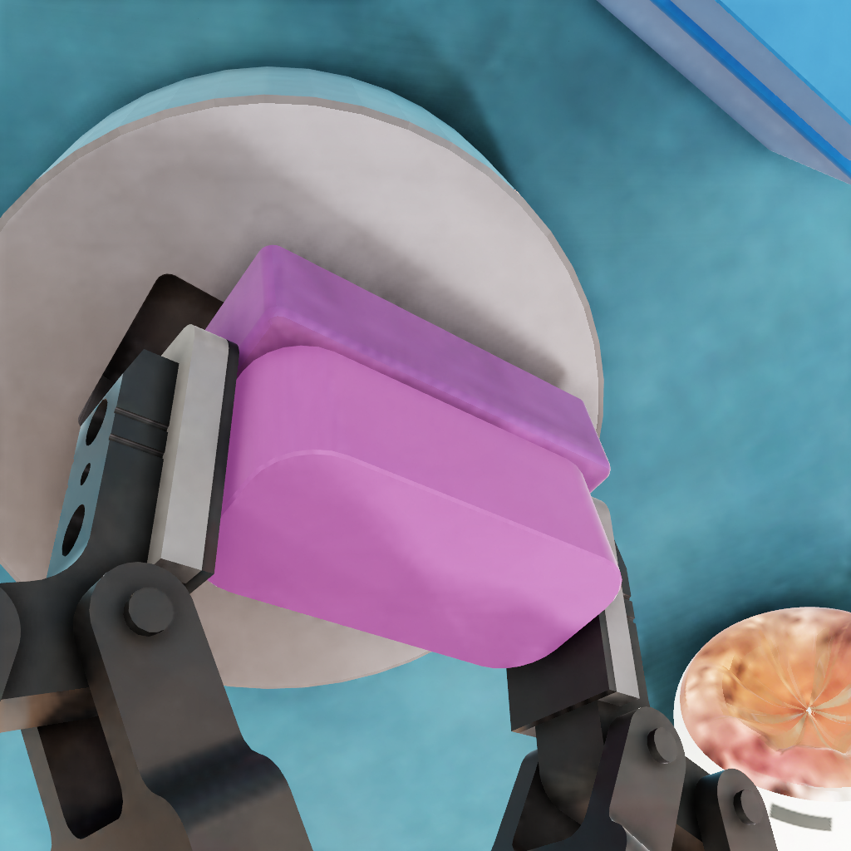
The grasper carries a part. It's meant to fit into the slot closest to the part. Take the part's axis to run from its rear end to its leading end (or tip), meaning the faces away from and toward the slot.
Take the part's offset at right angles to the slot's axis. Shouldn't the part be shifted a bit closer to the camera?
No
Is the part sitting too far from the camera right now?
No
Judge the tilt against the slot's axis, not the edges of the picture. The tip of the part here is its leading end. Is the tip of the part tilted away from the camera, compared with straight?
No
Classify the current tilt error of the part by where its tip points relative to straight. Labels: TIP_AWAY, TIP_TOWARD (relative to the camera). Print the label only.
TIP_TOWARD
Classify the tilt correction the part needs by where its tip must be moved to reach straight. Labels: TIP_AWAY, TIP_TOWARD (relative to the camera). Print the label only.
TIP_AWAY
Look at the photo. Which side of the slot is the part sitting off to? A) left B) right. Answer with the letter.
B
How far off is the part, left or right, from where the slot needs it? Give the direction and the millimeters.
18.0 mm right
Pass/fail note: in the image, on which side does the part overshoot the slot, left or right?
Right
